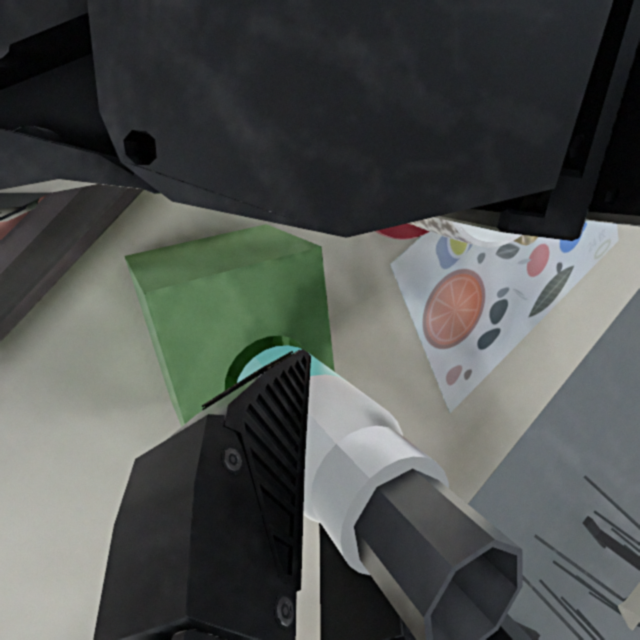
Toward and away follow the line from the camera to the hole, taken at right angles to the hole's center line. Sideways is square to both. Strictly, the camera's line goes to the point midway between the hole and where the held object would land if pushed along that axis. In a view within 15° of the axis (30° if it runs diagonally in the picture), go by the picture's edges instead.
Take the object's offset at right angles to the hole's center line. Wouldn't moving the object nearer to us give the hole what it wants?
Yes

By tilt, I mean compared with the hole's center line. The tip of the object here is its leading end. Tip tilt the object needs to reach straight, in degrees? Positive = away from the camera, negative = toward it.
-8°
